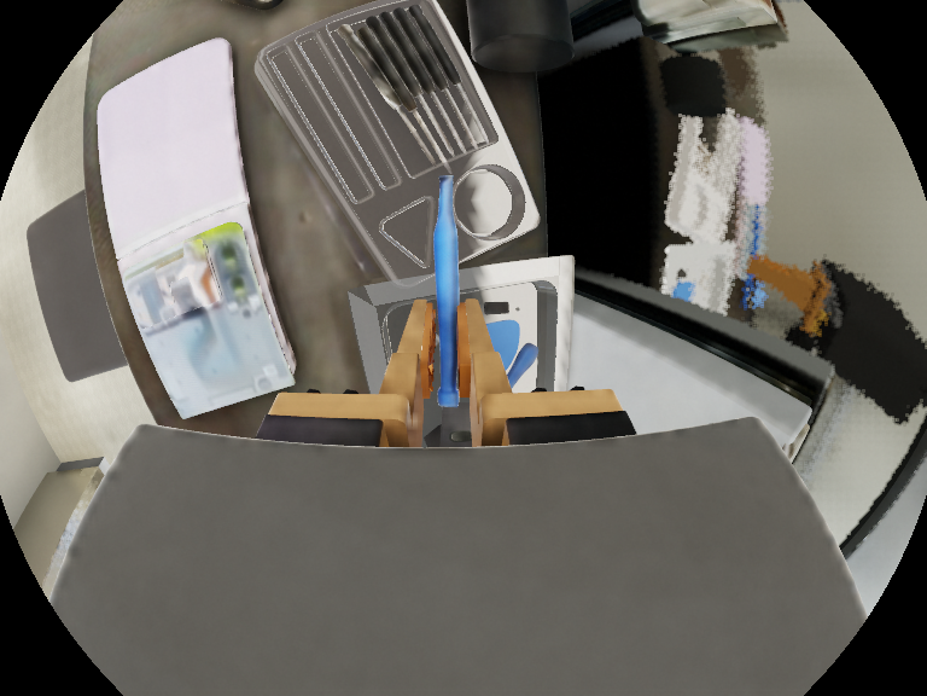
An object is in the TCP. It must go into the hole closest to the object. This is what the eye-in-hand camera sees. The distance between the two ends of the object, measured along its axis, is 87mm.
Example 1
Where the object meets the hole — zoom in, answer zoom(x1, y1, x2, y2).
zoom(390, 320, 530, 460)
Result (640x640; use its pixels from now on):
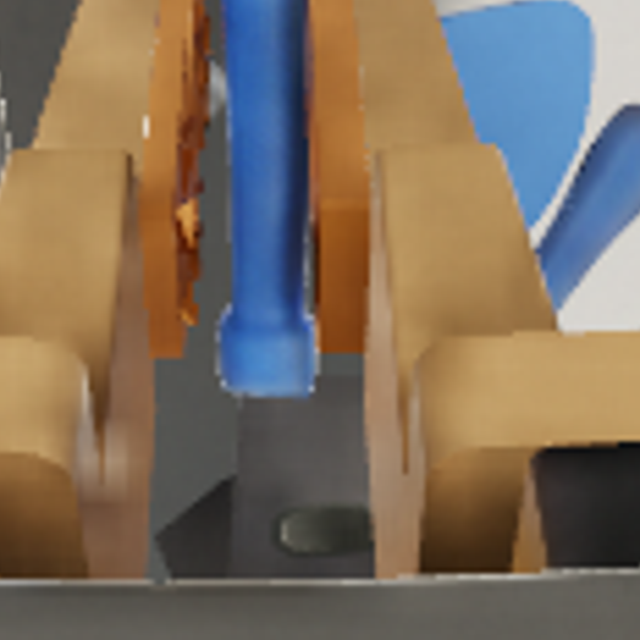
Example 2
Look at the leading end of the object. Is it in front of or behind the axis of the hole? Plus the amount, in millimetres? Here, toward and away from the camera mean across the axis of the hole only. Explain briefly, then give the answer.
Leading end at (268, 396), hole at (329, 529)
Gap along the axis ≈ 20.4 mm
Pushed straight in, it lands at (277, 534)
Its miss has a component of 2.2 px toward the viewer
Scale that way ≈ 8.07 px/mm
Offset = 2.2 / 8.07 = 0.3 mm
Answer: 0.3 mm in front
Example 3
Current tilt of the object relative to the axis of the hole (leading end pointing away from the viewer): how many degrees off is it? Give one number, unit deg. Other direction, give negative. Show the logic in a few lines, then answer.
Leading end at (268, 396)
30 mm back along its center line: (260, 91)
If it were straight, that would be at (252, 128)
The difference has a component of 41.2 px away from the viewer
At about 7.88 px/mm, that's 41.2 / 7.88 = 5.2 mm
Its back end leans asin(5.2 / 30) = 10° that way, so its leading end points toward the viewer
Answer: -10
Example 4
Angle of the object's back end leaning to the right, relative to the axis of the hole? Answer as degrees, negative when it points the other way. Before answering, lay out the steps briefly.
Leading end at (268, 396)
30 mm back along its center line: (260, 91)
If it were straight, that would be at (252, 128)
The difference has a component of 8.4 px to the right
At about 13.02 px/mm, that's 8.4 / 13.02 = 0.6 mm
Its back end leans asin(0.6 / 30) = 1° that way, so its leading end points to the left
Answer: +1
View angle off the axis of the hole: 37 degrees
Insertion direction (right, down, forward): [0.01, 0.79, 0.61]
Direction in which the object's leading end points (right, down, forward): [0.00, 0.88, 0.47]
